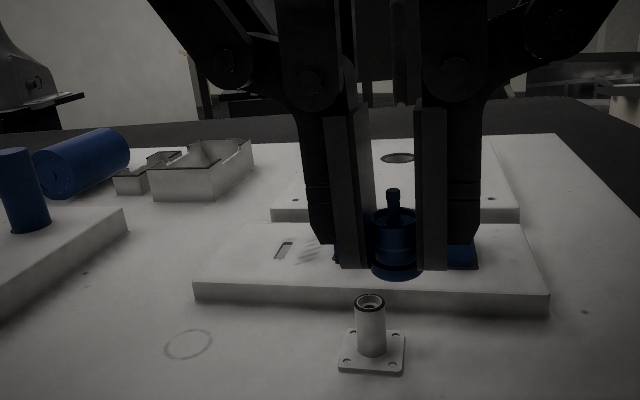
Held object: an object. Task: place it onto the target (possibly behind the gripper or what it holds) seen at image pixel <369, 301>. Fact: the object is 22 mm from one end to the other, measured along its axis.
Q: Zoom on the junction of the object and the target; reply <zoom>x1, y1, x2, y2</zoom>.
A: <zoom>300, 140, 490, 330</zoom>
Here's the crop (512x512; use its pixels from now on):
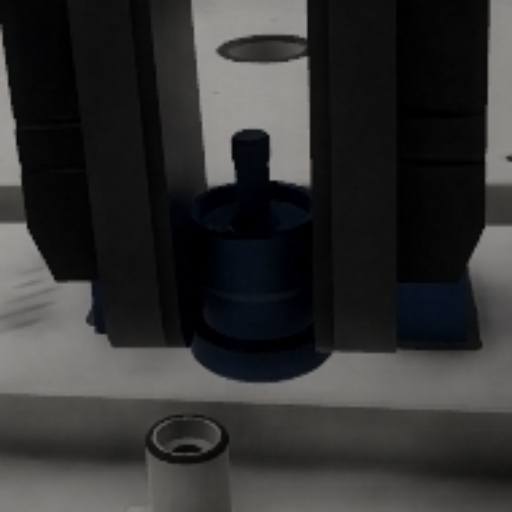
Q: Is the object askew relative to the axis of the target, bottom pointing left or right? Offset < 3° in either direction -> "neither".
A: neither
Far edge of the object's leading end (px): (258,310)
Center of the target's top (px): (186,435)
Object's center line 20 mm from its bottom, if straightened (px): (255,149)
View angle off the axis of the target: 56°
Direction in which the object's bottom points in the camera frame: [0.11, 0.92, 0.37]
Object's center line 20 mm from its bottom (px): (250,151)
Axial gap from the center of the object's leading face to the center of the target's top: 11 mm
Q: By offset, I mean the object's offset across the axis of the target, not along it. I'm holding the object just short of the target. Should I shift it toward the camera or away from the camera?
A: I should shift it away from the camera.
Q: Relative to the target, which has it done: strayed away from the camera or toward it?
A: toward
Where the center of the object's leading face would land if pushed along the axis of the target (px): (266,446)
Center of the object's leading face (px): (262,346)
